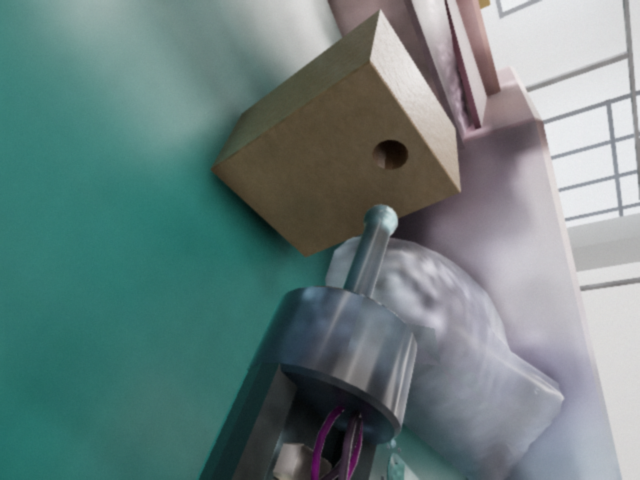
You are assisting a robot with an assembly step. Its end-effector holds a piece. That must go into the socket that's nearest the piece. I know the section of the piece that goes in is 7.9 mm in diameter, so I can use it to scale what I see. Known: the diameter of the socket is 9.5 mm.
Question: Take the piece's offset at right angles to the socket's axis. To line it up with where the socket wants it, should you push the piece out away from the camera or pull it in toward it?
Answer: Pull in
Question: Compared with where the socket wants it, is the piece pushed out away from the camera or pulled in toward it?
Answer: Pushed out
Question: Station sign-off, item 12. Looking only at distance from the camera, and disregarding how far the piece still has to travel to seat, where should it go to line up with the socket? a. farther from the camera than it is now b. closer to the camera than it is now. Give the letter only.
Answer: b
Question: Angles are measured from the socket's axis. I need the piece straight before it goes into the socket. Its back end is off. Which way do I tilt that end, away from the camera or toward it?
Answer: Toward the camera.
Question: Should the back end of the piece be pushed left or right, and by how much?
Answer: Right, 9°
